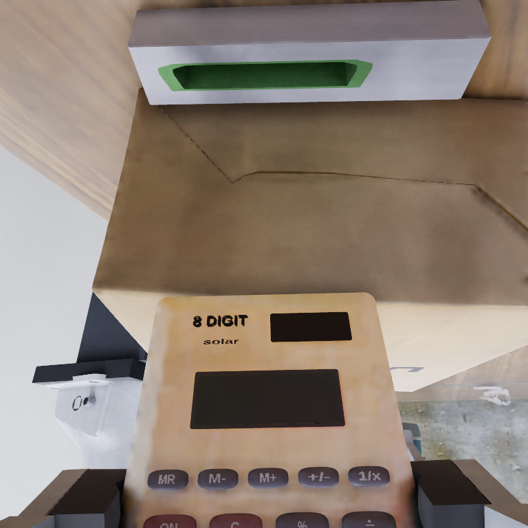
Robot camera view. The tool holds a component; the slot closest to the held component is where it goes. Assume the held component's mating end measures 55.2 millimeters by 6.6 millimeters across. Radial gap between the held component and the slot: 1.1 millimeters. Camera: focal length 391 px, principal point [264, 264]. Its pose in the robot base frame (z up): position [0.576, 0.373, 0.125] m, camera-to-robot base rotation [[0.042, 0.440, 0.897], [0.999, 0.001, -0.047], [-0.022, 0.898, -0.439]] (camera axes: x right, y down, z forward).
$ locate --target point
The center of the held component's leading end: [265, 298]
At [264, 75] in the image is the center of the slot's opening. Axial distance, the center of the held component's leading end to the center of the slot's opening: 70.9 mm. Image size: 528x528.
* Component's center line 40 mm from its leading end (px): [268, 469]
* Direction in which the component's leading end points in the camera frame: [-0.01, -0.79, 0.61]
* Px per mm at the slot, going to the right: 3.2
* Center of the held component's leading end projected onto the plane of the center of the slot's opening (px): [269, 101]
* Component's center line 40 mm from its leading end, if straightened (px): [261, 472]

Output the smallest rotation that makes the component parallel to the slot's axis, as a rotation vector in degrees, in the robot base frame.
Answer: [2, 11, 0]

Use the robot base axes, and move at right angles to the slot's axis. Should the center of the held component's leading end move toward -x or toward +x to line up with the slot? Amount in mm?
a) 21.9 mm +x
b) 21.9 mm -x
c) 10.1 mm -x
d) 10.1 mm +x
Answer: c

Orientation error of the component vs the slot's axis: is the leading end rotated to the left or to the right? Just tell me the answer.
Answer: Left

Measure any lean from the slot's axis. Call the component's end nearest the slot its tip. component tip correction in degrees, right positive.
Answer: 2

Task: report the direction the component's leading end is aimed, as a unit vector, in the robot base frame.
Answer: [0.20, -0.04, -0.98]

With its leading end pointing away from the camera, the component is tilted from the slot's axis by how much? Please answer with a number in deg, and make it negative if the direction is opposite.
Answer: +12

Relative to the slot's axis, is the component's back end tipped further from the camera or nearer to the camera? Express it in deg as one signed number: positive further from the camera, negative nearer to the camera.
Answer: -12

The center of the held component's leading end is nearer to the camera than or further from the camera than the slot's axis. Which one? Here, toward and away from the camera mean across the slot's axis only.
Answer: Further

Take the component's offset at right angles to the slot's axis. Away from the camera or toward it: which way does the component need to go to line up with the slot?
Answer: toward
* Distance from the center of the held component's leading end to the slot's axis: 10.2 mm
